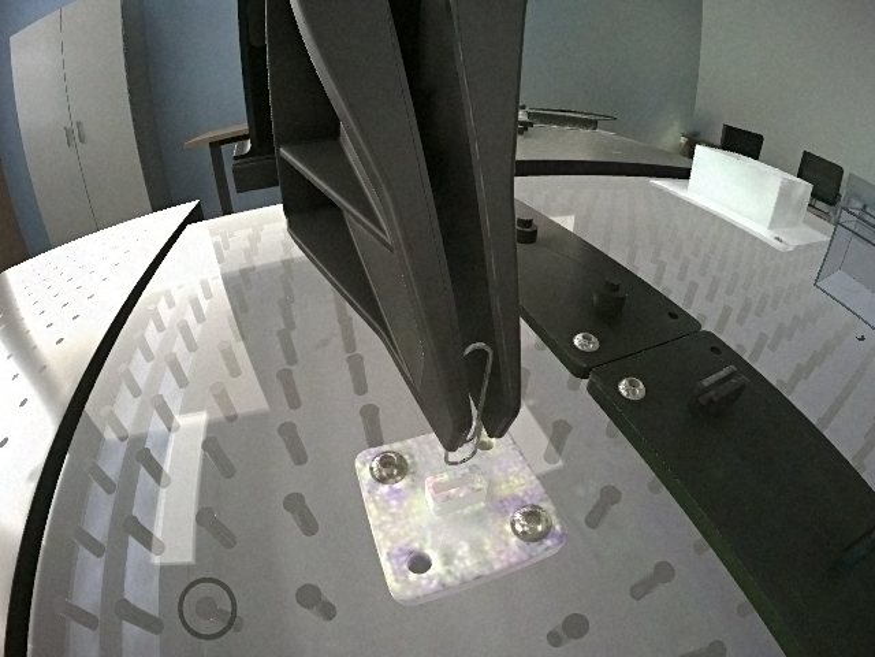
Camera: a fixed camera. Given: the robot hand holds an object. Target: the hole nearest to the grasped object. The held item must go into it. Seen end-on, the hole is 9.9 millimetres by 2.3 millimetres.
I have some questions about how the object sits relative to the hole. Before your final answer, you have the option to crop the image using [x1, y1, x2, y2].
[370, 330, 570, 530]
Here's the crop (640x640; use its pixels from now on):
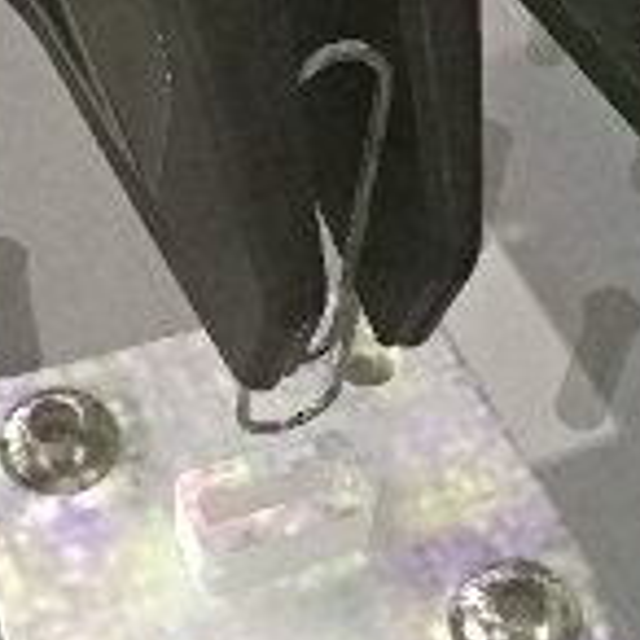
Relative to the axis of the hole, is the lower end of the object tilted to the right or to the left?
Left
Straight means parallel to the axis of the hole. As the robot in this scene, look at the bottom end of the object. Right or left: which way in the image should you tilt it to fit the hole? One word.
right
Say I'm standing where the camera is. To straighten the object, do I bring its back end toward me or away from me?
Away
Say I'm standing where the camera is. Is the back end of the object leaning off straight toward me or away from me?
Toward
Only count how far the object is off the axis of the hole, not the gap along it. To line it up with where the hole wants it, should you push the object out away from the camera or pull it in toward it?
Pull in
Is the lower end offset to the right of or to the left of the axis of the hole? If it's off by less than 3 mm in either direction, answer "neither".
neither
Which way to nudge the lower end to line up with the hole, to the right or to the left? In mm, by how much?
0 mm
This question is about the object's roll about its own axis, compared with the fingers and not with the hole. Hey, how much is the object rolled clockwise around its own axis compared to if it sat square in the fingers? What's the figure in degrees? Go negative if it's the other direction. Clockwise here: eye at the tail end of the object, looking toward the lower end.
-0.4
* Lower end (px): [284, 428]
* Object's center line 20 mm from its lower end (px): [316, 242]
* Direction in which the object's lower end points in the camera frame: [-0.05, 0.78, 0.62]
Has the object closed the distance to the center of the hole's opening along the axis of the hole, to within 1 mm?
Yes
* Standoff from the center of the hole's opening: 1 mm
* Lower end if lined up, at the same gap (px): [275, 485]
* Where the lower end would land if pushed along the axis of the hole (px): [284, 433]
